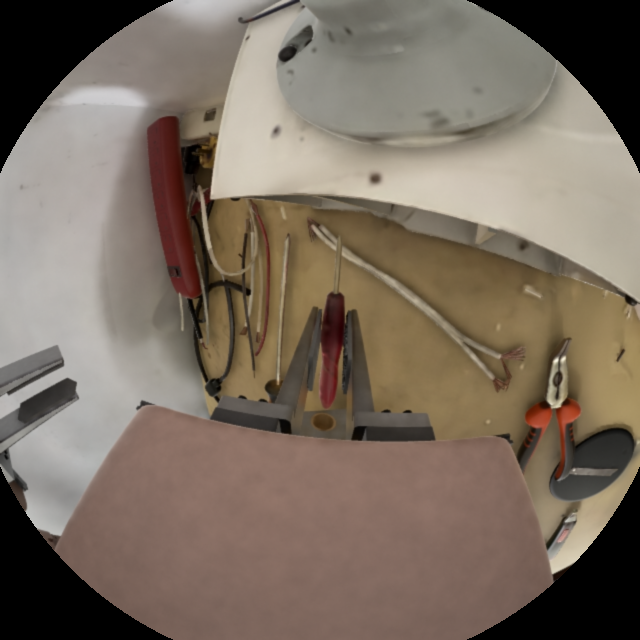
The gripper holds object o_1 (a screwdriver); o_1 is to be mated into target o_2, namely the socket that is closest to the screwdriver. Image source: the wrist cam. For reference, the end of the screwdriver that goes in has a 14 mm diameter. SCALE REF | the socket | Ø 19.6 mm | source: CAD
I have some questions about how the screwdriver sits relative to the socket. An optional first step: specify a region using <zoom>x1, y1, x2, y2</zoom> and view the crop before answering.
<zoom>270, 360, 380, 470</zoom>
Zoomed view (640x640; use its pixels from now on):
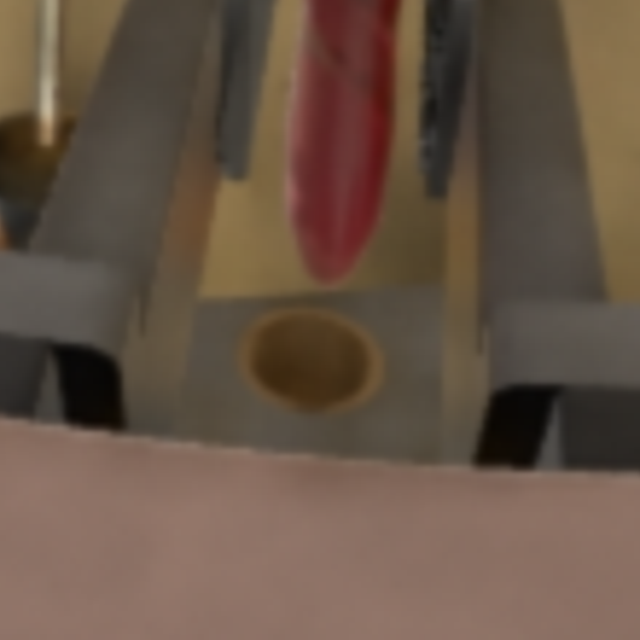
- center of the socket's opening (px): (310, 359)
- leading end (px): (327, 278)
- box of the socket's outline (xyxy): [247, 315, 371, 405]
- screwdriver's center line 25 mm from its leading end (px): (337, 169)
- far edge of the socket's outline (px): (318, 316)
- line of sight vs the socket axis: 43.3°
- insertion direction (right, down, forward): [-0.12, 0.91, 0.39]
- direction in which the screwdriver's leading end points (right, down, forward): [-0.03, 0.85, 0.53]
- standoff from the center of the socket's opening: 18 mm
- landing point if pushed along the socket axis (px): (311, 359)
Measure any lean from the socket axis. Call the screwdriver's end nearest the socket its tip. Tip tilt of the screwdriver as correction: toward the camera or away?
As correction, the tip should be tilted 9.6° toward the camera.
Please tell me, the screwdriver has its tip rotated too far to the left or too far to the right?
Too far to the right.
